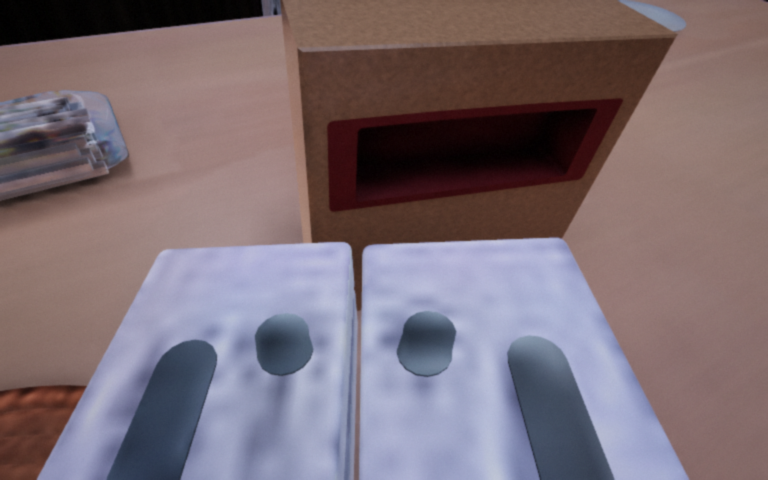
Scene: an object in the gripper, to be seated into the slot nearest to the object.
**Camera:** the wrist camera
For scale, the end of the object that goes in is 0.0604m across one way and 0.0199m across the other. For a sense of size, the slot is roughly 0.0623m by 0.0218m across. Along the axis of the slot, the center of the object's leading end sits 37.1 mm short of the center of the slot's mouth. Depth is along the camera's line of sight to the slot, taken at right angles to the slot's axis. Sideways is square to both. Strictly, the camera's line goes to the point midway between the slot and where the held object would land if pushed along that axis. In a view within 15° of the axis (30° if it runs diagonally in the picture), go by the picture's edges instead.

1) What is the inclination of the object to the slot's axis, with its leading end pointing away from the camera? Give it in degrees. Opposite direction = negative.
12
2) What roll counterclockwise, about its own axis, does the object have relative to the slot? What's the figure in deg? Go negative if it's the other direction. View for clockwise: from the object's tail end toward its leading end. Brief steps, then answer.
Across its leading end, its midline runs from [184, 287] to [548, 278]
Matched to the slot, that would run from [180, 278] to [544, 286]
So it's rolled about 4° counterclockwise
Answer: 4
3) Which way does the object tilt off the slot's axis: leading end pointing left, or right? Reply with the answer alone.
Right
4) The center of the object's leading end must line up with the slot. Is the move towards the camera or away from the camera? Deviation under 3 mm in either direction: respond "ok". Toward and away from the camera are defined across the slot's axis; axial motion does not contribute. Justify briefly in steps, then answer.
Leading end at [367, 282], slot at [476, 154]
Gap along the axis ≈ 37.1 mm
Pushed straight in, it lands at [327, 152]
Its miss has a component of 73.9 px towards the camera
Scale that way ≈ 3.24 px/mm
Offset = 73.9 / 3.24 = 22.8 mm
Answer: Away
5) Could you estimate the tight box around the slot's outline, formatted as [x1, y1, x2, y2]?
[355, 106, 599, 202]
